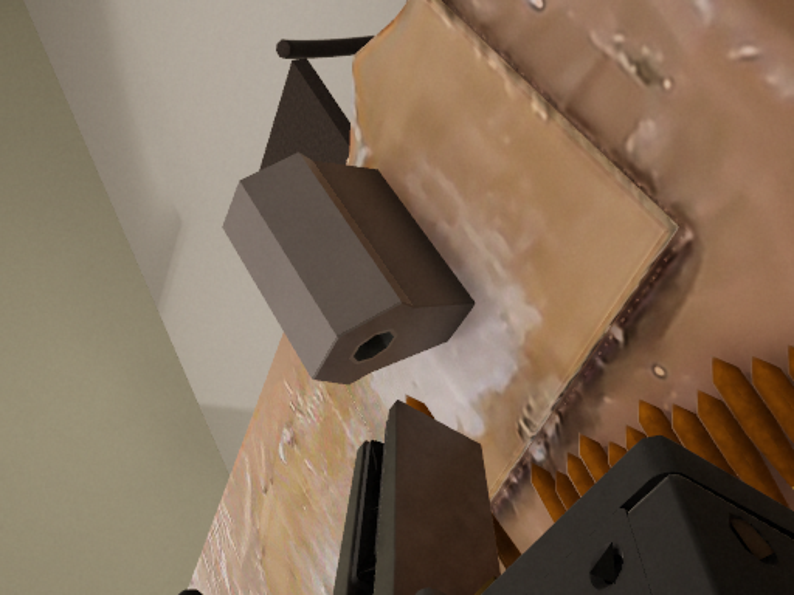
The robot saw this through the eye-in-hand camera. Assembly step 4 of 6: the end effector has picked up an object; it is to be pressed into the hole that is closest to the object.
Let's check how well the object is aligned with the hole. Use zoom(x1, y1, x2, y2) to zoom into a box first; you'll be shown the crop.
zoom(310, 300, 470, 460)
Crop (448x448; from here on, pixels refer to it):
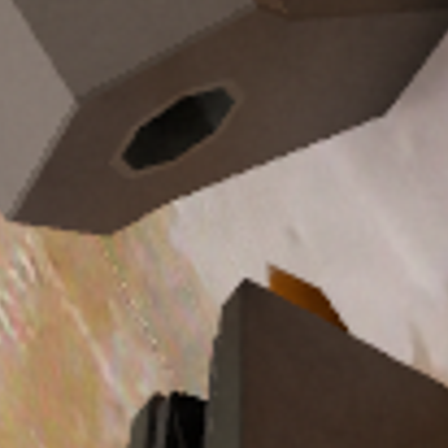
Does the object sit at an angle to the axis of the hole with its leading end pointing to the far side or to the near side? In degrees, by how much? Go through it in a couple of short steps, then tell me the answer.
If it were straight, the object would be seen about 72° from end-on
It's seen about 78° from end-on
Its tail end leans 78 - 72 = 6° to the far side, so its leading end points to the near side
Answer: near side, 6°
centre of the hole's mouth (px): (178, 129)
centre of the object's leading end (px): (267, 262)
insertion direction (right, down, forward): [-0.52, -0.75, 0.41]
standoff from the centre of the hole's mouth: 14.8 mm
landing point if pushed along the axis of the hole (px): (187, 139)
